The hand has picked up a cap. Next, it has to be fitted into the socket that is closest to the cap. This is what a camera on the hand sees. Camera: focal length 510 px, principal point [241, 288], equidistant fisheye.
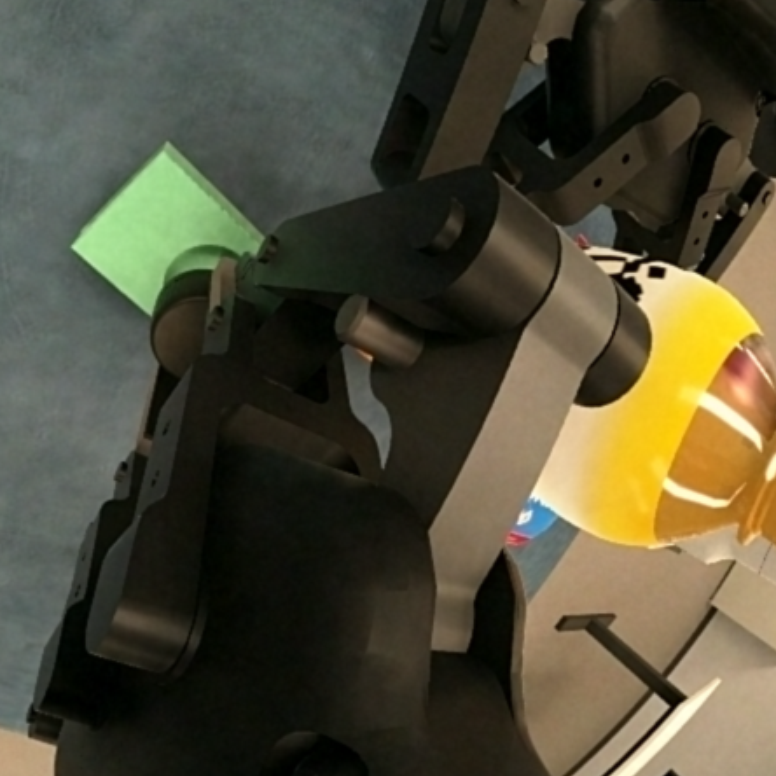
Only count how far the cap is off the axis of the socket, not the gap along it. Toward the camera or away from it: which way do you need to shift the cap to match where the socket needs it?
Away

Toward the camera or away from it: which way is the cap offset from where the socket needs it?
Toward

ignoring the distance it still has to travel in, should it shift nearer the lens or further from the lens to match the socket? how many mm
further from the lens, 2 mm

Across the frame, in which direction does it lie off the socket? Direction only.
left
